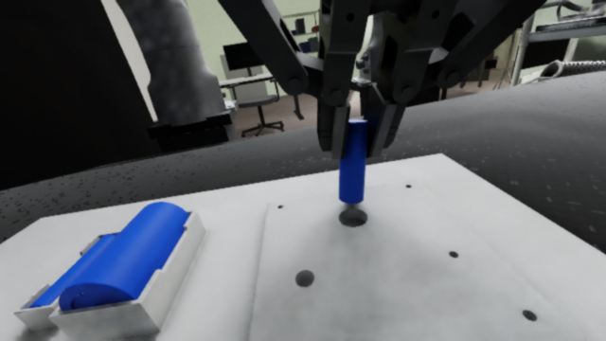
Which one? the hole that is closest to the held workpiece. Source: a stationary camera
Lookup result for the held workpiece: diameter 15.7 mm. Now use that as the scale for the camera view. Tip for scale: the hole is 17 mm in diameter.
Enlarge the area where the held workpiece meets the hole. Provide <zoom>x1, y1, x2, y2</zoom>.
<zoom>280, 100, 430, 250</zoom>
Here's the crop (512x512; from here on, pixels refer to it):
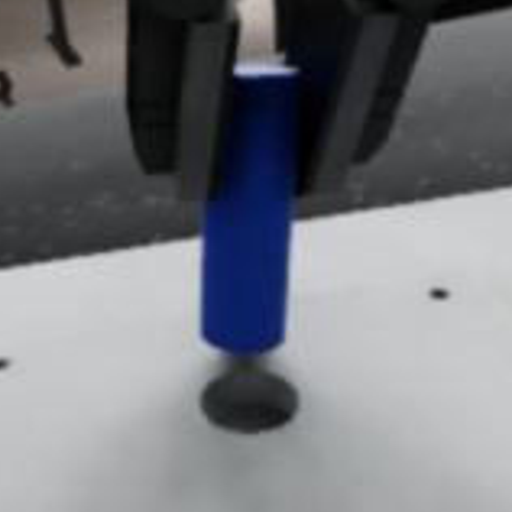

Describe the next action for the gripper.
Swing the held workpiece's top 6° left and 10° towards the camera, pivoting on its lower end. Move the held workpiece 11 mm towards the camera. Then slide it straight in.
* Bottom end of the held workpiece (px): (242, 336)
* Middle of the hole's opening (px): (248, 399)
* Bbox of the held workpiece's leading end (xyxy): [199, 320, 285, 355]
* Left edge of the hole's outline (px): (199, 401)
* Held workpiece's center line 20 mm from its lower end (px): (246, 234)
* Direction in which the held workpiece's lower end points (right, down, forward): [0.03, 0.95, 0.30]
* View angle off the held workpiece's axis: 66°
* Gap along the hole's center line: 6 mm
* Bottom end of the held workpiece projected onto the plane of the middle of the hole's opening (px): (243, 361)
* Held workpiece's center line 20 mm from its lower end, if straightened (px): (235, 242)
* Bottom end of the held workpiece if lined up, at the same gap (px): (246, 373)
